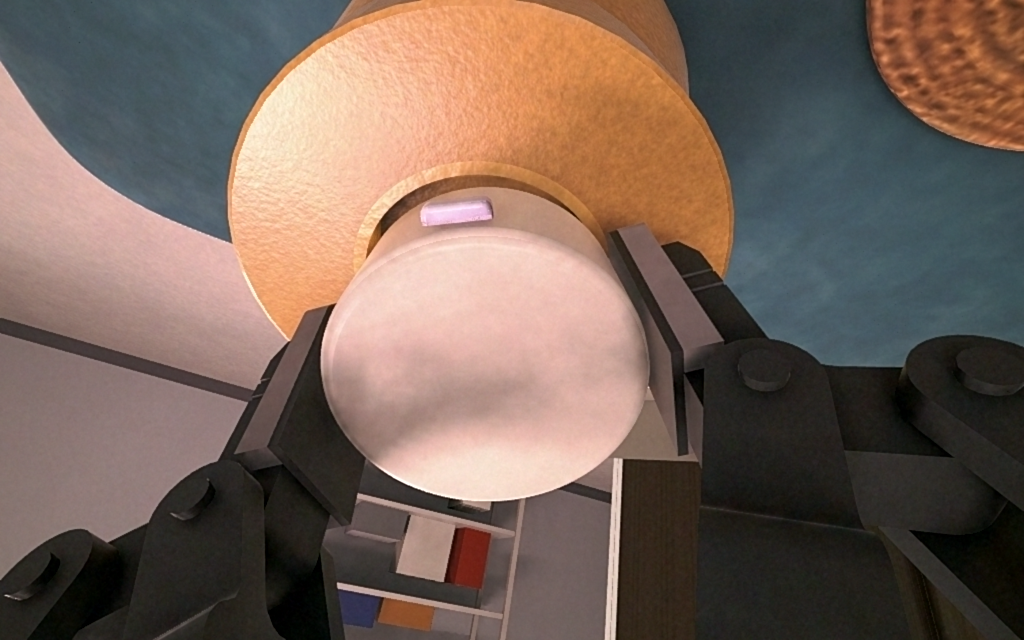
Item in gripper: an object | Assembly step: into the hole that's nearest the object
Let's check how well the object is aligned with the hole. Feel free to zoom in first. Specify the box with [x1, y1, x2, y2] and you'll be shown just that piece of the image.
[290, 90, 760, 560]
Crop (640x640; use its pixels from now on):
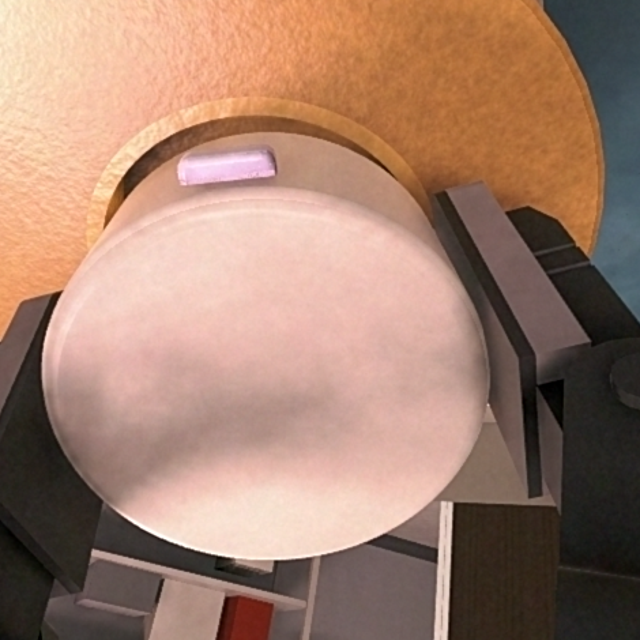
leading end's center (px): (272, 306)
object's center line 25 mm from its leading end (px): (268, 402)
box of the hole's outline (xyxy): [102, 115, 421, 371]
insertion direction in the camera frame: [0.01, -0.67, 0.74]
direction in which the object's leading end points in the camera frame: [-0.02, -0.48, 0.88]
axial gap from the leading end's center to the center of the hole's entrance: 1.43 cm
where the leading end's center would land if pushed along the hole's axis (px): (276, 251)

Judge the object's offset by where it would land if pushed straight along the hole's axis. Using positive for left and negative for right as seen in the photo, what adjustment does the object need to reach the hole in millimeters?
+2.1 mm

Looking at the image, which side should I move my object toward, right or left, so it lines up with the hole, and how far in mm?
Left, 2.1 mm

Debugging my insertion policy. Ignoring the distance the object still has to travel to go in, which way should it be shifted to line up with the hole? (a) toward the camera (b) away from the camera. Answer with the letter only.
b

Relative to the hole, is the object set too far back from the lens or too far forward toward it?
Too far forward toward the lens, 2.9 mm.

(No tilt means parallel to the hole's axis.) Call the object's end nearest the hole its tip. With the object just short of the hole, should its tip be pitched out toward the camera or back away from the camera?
Out toward the camera

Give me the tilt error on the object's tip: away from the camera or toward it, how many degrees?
Away from the camera, 13°
